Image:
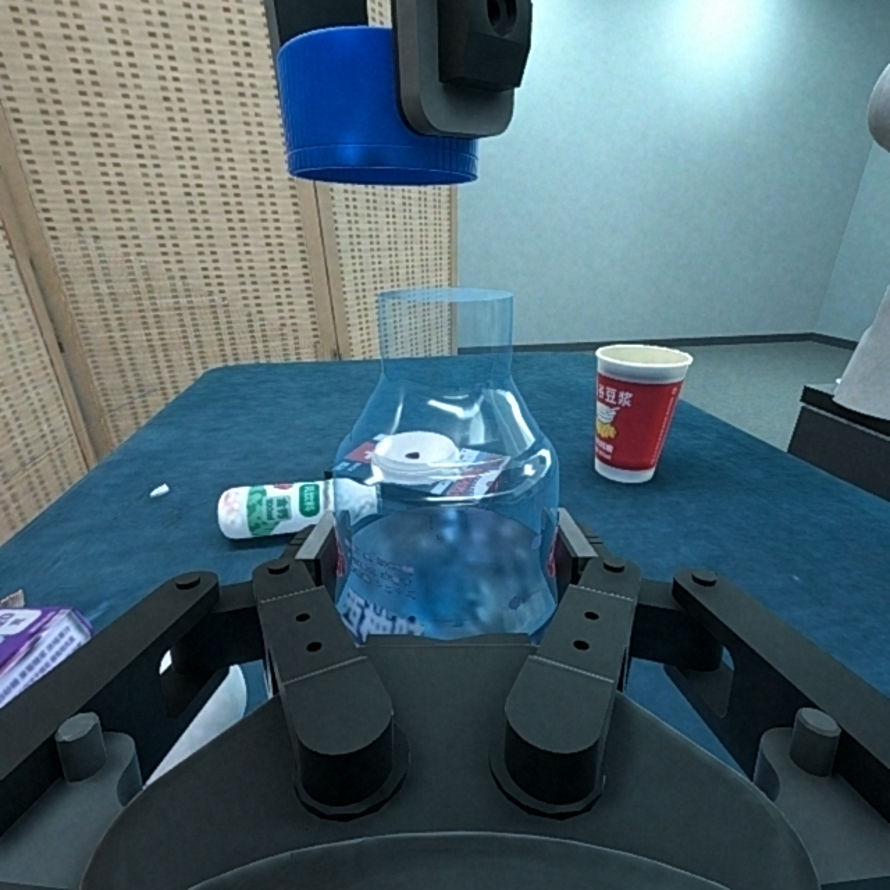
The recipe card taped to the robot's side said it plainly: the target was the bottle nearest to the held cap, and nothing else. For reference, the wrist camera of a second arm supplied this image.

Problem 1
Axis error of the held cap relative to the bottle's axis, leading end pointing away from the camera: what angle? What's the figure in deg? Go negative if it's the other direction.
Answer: 0.9
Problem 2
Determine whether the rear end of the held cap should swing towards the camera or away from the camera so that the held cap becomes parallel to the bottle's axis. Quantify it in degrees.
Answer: 0.9 degrees away
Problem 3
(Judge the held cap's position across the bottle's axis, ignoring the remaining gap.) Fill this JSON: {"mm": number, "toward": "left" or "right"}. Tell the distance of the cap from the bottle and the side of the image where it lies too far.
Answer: {"mm": 13.3, "toward": "left"}
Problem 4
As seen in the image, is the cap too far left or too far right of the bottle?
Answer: Too far left
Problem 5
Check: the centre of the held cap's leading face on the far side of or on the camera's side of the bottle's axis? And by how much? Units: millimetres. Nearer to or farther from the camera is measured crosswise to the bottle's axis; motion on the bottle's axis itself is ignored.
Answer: Unclear from this view: probably between 10.0 mm to the camera's side and 3.0 mm to the far side. I'd look again from closer, or from another side.
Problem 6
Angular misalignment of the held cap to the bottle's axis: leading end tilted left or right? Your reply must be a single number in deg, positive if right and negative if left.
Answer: -1.1
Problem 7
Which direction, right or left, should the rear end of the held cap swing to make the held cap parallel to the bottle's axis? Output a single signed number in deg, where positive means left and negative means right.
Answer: 1.1
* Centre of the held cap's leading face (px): (385, 178)
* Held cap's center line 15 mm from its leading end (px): (382, 94)
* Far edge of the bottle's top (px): (442, 286)
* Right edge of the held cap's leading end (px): (477, 180)
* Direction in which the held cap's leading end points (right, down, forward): [-0.01, 0.91, 0.42]
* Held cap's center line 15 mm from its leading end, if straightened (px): (381, 94)
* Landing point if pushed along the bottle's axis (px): (391, 295)
